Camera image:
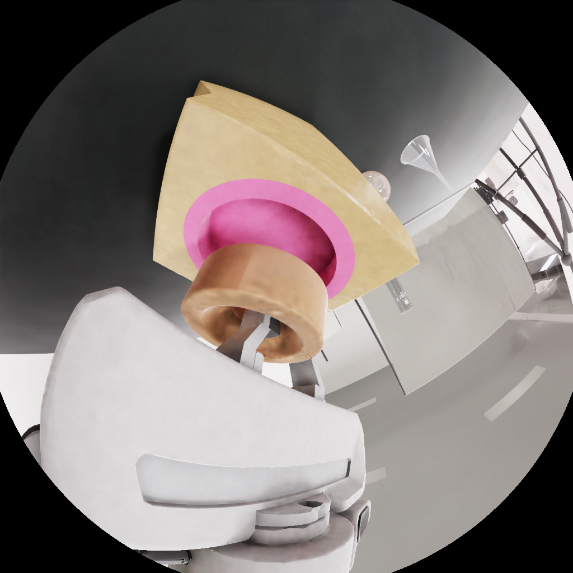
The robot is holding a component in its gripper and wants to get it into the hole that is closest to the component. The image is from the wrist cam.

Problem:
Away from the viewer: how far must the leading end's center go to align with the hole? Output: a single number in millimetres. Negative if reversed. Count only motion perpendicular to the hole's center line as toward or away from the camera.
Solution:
-14
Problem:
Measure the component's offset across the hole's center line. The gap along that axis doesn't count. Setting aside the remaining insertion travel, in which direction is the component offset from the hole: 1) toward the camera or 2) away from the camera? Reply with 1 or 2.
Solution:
2
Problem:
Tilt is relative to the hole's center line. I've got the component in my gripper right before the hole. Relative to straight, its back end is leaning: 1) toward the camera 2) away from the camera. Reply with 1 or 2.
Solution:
1
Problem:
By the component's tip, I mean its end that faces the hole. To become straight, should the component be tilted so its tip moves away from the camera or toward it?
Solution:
It should be tilted so its tip moves toward the camera.
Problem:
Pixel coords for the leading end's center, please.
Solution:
(261, 293)
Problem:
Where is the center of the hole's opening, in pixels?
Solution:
(263, 261)
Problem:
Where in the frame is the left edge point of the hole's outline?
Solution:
(197, 241)
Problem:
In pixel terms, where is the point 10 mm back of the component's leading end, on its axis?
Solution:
(257, 307)
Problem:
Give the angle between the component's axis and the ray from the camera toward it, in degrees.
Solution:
55
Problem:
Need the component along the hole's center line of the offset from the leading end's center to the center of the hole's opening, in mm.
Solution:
13
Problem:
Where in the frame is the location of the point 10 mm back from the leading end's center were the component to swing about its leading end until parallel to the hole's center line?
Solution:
(257, 307)
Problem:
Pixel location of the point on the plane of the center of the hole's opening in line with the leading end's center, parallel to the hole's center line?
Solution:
(266, 277)
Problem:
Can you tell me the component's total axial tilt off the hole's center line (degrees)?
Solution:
3
